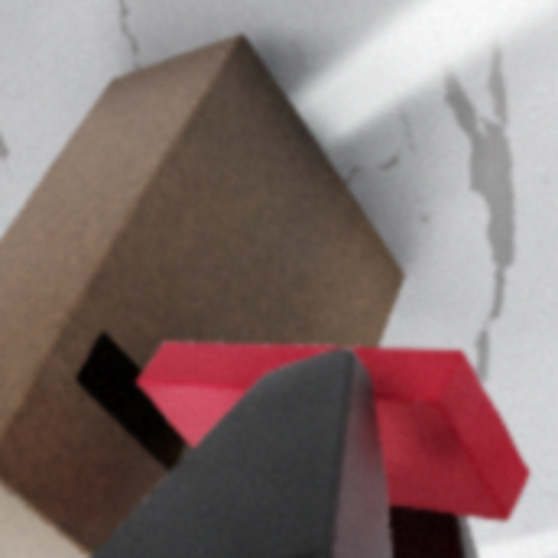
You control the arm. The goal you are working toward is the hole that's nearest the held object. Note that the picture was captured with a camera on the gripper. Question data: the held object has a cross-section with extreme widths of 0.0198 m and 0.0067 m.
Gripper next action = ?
Swing the held object's tail end 5 deg toward the top of the picture and 5 deg further from the camera, pivoting on its leading end. Twist it 4 deg anticlockwise, as seen from its tail end. Shift the held object 0.0015 m toward the top of the picture and 0.0017 m further from the camera. Then push it straight in.
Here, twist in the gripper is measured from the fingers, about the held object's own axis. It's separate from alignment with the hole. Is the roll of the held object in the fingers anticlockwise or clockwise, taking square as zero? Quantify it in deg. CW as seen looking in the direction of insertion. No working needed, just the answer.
2 deg clockwise
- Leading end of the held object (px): [190, 412]
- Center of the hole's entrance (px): [137, 403]
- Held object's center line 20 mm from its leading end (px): [309, 423]
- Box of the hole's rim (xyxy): [74, 329, 193, 473]
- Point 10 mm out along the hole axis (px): [191, 400]
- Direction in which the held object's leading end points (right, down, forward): [-0.75, -0.05, 0.66]
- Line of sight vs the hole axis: 44 deg
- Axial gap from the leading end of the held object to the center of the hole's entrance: 0.0114 m
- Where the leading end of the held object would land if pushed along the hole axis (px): [128, 415]
